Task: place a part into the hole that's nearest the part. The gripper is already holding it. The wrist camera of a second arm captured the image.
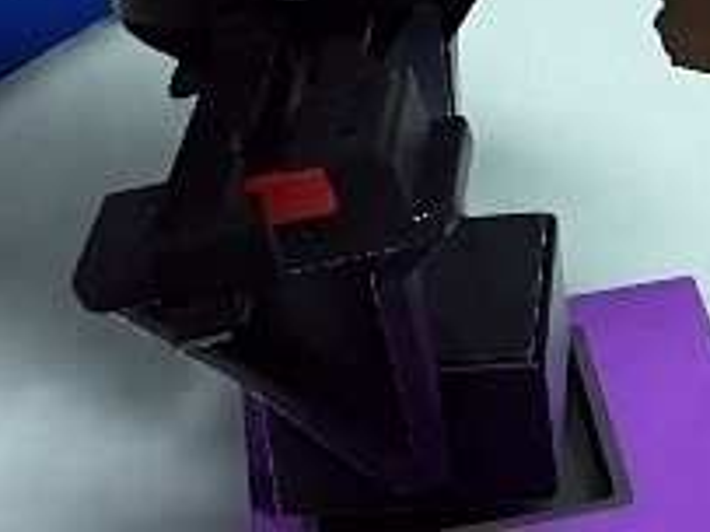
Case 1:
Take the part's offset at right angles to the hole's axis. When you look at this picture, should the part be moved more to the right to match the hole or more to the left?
right

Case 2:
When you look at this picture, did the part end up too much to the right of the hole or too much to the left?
left

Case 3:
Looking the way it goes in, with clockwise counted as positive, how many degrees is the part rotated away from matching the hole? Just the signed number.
+12
